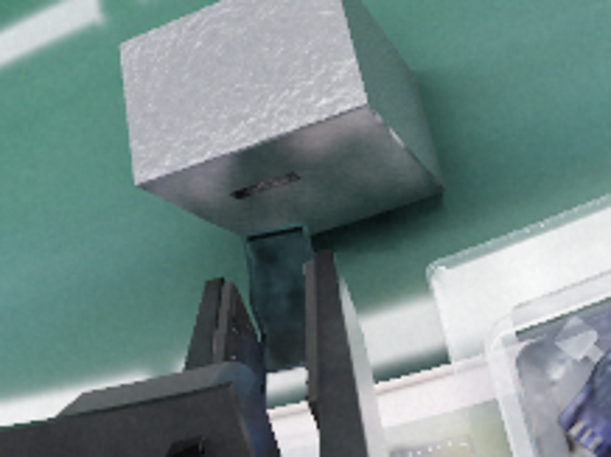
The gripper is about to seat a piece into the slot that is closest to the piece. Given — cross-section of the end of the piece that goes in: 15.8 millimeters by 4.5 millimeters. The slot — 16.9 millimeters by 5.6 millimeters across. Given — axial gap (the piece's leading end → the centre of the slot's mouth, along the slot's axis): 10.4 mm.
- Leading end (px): (274, 230)
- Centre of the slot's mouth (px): (265, 186)
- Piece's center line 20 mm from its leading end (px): (290, 313)
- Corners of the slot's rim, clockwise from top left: (227, 193), (293, 172), (302, 178), (238, 199)
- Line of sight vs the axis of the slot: 69°
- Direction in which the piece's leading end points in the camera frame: [-0.17, -0.85, 0.50]
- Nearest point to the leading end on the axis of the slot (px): (272, 228)
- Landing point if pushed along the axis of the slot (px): (266, 188)
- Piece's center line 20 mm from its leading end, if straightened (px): (289, 313)
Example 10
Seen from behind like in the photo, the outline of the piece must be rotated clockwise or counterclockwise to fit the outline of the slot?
counterclockwise
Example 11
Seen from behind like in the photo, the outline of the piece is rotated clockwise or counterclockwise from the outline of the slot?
clockwise
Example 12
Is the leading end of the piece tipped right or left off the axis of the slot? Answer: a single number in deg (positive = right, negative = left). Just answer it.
-1
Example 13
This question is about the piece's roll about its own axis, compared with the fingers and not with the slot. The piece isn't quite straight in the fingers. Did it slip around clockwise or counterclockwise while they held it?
It slipped around clockwise, 13 degrees.
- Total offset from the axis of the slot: 1.7 mm
